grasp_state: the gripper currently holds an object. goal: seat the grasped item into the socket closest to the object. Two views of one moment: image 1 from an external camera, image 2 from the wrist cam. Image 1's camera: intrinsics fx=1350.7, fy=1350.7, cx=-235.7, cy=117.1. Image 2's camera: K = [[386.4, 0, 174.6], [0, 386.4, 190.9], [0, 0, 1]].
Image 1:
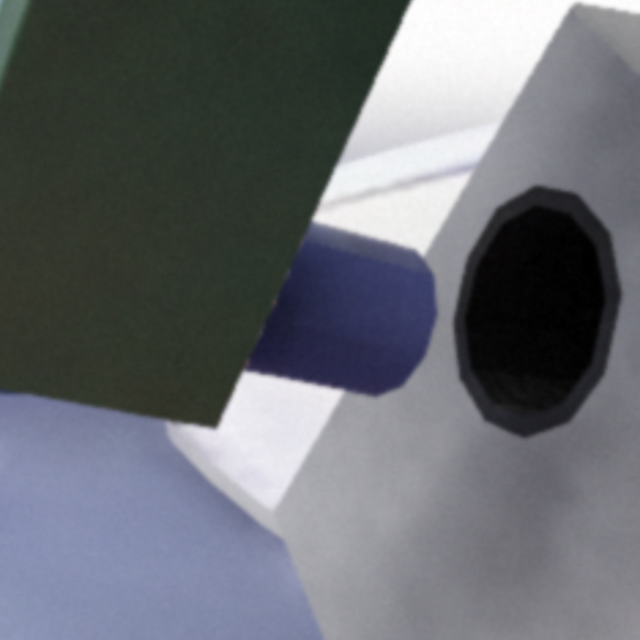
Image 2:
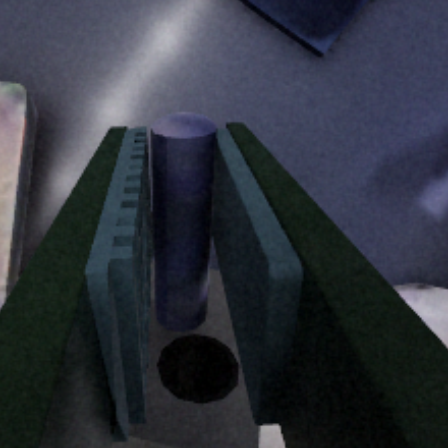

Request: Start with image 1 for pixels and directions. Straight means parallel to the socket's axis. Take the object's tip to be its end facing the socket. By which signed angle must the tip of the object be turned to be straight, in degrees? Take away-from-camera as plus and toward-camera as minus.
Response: -3°
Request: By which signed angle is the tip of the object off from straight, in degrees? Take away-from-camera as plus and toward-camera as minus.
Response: +3°
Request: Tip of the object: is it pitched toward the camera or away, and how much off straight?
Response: Away, 3°
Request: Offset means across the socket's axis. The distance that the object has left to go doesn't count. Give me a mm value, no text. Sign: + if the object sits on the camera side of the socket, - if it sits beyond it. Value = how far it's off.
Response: 3.9
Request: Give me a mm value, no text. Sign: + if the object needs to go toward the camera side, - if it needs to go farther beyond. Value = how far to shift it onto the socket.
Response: -3.9
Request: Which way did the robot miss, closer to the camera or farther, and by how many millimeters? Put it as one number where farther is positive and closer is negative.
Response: -3.9 mm
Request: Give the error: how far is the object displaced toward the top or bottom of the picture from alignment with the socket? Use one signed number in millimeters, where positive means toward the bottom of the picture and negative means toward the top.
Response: +2.5 mm
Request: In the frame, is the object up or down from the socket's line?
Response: It's down from the line in the frame.
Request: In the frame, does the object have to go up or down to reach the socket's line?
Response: It has to go up in the frame.
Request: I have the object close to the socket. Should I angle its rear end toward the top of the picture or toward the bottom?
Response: Bottom
